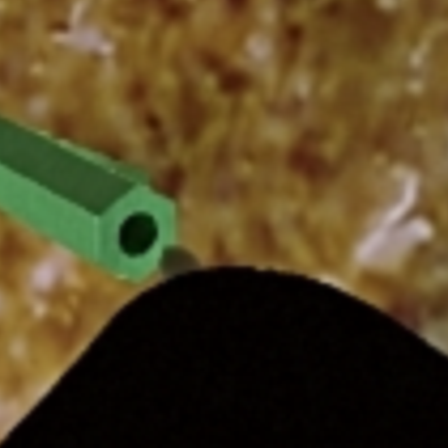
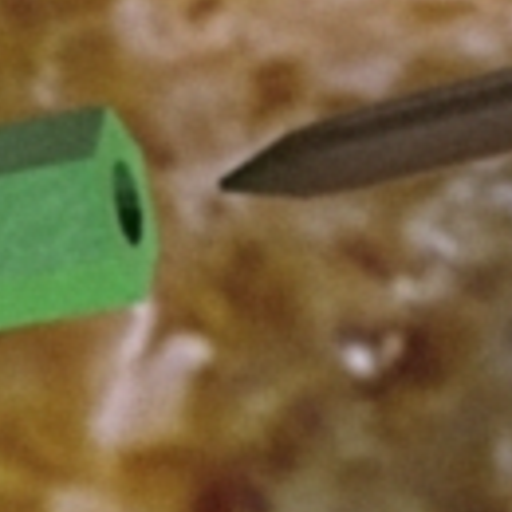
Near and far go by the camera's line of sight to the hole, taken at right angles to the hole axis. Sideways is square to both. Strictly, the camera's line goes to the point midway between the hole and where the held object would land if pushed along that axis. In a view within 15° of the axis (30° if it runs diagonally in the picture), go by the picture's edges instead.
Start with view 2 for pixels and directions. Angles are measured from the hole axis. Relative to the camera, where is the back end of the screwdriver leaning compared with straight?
Toward the camera
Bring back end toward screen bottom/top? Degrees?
Toward screen bottom, 3.1°
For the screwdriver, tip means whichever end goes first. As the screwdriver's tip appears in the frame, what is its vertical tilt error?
Tip tilted down
